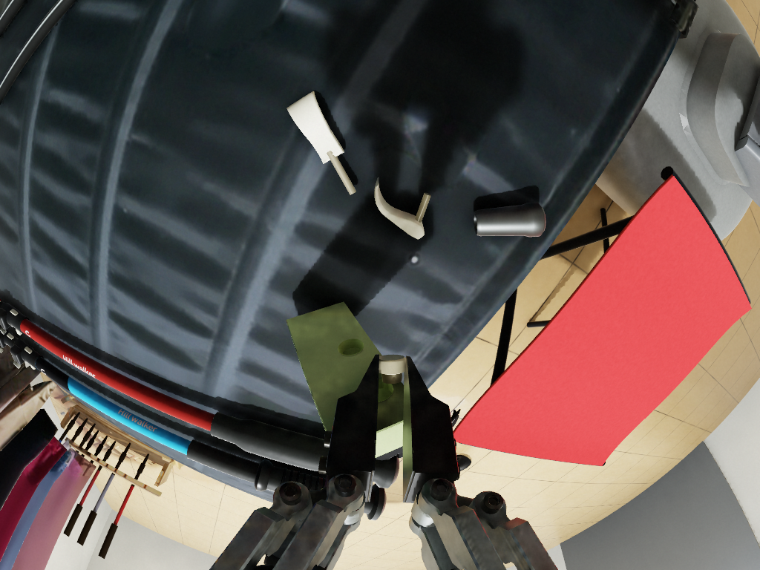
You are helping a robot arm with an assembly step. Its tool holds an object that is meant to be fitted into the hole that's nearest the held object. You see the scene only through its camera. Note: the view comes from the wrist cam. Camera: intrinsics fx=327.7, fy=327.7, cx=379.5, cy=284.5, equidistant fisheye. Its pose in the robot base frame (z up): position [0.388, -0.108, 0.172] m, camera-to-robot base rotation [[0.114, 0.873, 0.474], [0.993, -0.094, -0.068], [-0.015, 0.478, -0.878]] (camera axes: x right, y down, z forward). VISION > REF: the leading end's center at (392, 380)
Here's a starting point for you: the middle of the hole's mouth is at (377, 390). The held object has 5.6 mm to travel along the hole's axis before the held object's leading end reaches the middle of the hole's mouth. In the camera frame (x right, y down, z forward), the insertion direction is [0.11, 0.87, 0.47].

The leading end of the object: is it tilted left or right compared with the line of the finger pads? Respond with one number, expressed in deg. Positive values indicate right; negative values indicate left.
7
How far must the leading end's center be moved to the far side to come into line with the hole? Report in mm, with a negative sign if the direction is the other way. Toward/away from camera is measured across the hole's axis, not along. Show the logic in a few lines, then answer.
Leading end at (392, 380), hole at (377, 390)
Gap along the axis ≈ 5.6 mm
Pushed straight in, it lands at (393, 390)
Its miss has a component of 2.1 px to the near side
Scale that way ≈ 1.7 px/mm
Offset = 2.1 / 1.7 = 1.2 mm
=> 1.2
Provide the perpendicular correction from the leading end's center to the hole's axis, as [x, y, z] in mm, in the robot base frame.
[0.0, -6.6, -0.5]
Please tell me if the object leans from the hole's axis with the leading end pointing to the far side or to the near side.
Near side
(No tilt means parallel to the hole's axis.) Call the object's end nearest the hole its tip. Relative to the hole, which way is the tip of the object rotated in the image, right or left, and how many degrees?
Left, 6 degrees
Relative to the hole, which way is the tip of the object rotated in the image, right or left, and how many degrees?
Left, 6 degrees
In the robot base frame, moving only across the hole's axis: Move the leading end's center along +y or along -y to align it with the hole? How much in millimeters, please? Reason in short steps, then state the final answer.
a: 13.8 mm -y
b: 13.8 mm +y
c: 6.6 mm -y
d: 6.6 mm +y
Move right ≈ -6.5 mm, along [0.00, 0.99, -0.11]
Move to the far side ≈ 1.2 mm, along [0.00, -0.11, -0.99]
y: -6.5 × 0.99 + 1.2 × -0.11 = -6.6 mm
=> c
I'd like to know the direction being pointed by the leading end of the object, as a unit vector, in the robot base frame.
[0.88, -0.05, 0.47]
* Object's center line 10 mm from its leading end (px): (391, 357)
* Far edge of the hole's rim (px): (376, 379)
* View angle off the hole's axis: 44°
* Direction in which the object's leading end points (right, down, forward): [0.04, 1.00, 0.00]
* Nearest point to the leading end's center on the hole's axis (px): (375, 381)
